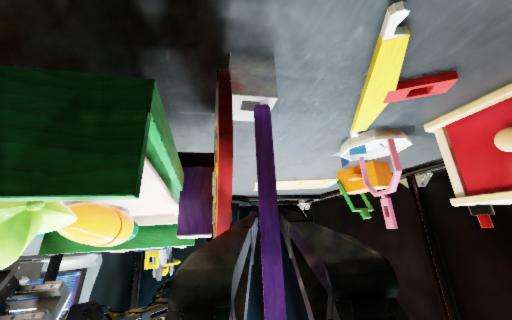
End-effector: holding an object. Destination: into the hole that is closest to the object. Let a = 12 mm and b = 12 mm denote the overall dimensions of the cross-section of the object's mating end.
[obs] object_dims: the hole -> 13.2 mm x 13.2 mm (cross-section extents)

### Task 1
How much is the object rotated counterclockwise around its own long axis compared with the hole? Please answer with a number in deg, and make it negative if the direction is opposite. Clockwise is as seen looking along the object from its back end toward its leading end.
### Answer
+14
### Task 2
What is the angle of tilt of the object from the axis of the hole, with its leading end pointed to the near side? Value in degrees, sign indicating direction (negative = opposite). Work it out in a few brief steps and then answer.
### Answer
If it were straight, the object would be seen about 58° from end-on
It's seen about 61° from end-on
Its back end leans 61 - 58 = 3° to the far side, so its leading end points to the near side
=> +3
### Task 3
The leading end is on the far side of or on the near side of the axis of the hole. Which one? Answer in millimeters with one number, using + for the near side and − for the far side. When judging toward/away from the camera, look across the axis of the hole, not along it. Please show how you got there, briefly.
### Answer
Leading end at [261, 107], hole at [250, 106]
Gap along the axis ≈ 0.5 mm
Pushed straight in, it lands at [261, 106]
Its miss has a component of 1.2 px to the far side
Scale that way ≈ 0.73 px/mm
Offset = 1.2 / 0.73 = 1.6 mm
=> -1.6
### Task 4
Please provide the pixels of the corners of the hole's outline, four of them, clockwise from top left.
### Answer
[242, 100], [260, 101], [256, 111], [239, 110]
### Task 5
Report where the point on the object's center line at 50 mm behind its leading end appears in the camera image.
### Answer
[265, 172]
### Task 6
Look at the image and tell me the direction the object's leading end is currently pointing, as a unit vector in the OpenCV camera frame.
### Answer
[-0.05, -0.96, 0.26]
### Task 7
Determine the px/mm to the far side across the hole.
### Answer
0.7
